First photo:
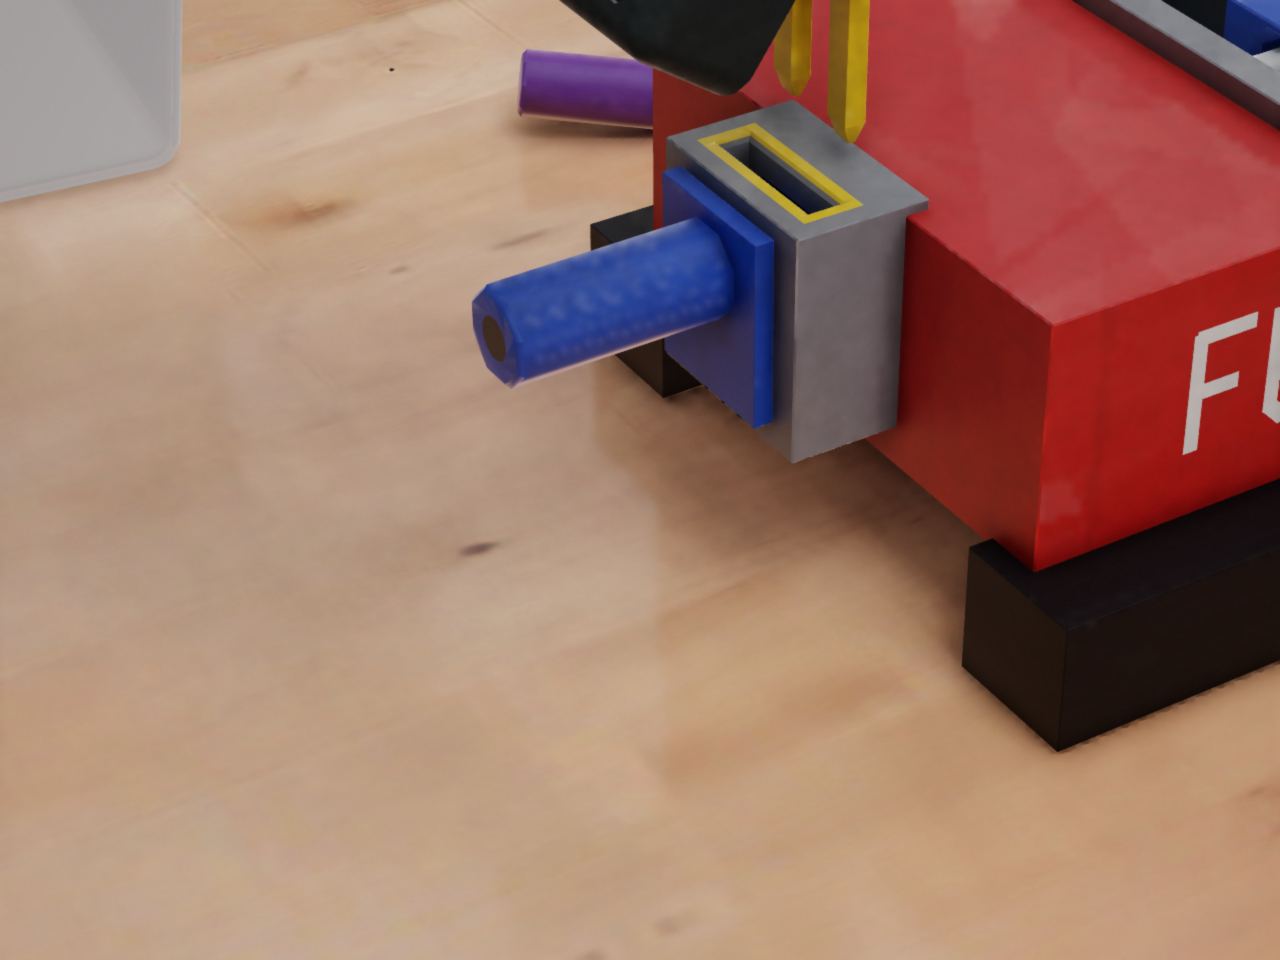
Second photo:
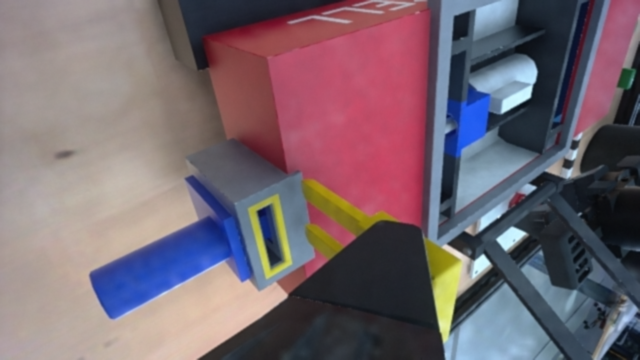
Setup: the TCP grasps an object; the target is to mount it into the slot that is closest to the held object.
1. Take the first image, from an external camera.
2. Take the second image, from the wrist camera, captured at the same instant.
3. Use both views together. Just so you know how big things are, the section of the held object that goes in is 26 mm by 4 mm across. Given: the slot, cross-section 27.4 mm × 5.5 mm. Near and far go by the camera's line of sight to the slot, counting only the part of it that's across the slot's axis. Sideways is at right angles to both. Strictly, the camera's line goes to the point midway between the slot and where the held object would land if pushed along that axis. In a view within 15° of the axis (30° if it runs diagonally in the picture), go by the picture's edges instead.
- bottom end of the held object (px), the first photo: (818, 114)
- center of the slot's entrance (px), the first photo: (778, 172)
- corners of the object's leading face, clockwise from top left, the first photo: (778, 86), (790, 83), (859, 143), (846, 146)
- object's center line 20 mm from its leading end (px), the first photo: (821, 10)
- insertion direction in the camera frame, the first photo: [0.01, 0.82, 0.57]
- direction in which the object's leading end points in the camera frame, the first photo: [0.01, 0.82, 0.57]
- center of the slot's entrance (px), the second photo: (271, 238)
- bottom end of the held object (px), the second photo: (304, 207)
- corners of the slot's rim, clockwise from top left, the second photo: (256, 211), (272, 203), (285, 262), (271, 270)
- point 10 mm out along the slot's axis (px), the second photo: (286, 252)
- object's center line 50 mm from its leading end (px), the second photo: (410, 288)
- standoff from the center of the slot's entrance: 3.4 mm
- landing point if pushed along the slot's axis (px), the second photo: (299, 203)
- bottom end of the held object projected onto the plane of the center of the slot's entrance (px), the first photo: (817, 131)
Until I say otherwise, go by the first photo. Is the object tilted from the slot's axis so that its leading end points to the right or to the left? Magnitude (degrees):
0°
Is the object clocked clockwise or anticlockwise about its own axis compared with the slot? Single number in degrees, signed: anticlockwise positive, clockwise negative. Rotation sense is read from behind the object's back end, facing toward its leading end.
-4
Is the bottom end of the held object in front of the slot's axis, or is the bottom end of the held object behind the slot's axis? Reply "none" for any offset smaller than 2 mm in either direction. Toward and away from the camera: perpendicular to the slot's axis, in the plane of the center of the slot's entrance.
behind
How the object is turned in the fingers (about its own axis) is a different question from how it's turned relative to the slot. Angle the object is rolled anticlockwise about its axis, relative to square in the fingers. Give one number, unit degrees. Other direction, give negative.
-5
